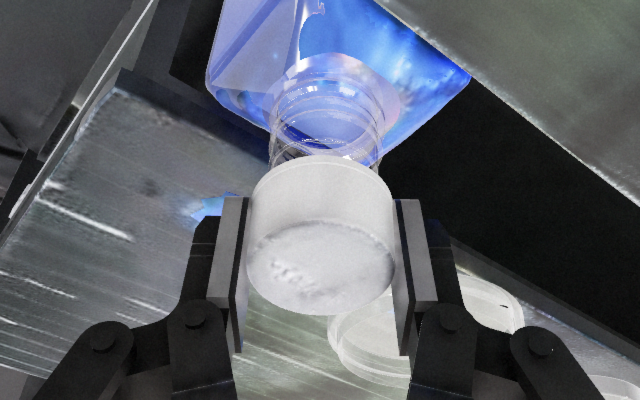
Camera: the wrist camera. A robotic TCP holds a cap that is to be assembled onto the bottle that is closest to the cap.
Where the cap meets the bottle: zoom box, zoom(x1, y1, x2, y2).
zoom(220, 80, 460, 320)
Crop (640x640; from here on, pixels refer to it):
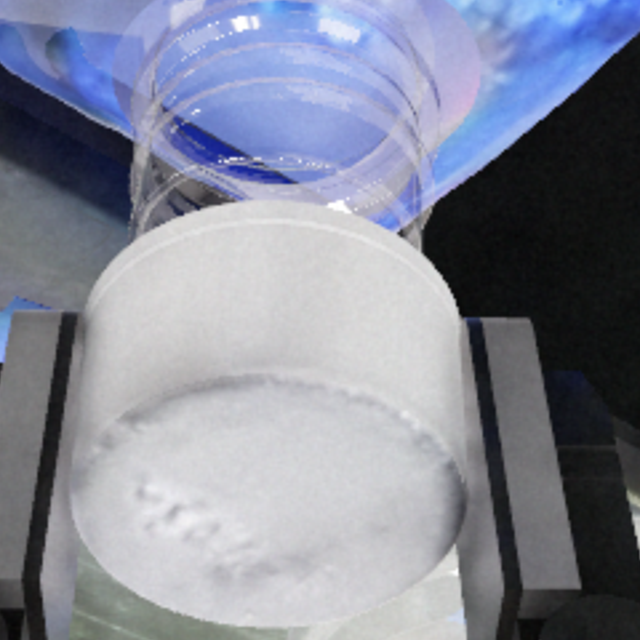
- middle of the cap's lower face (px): (271, 345)
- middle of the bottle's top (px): (273, 260)
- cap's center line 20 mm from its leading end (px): (268, 487)
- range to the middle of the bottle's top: 19.1 cm
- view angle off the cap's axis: 44 deg
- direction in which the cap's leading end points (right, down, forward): [0.02, -0.69, 0.72]
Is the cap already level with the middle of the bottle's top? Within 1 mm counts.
no
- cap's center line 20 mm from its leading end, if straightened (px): (263, 499)
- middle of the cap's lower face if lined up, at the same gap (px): (268, 367)
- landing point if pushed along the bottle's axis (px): (276, 238)
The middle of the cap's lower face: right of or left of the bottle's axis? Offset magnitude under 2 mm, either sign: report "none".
none
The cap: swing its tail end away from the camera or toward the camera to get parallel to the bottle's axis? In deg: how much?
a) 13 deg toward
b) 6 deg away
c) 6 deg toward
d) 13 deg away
b
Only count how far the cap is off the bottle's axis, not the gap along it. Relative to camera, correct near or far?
Far
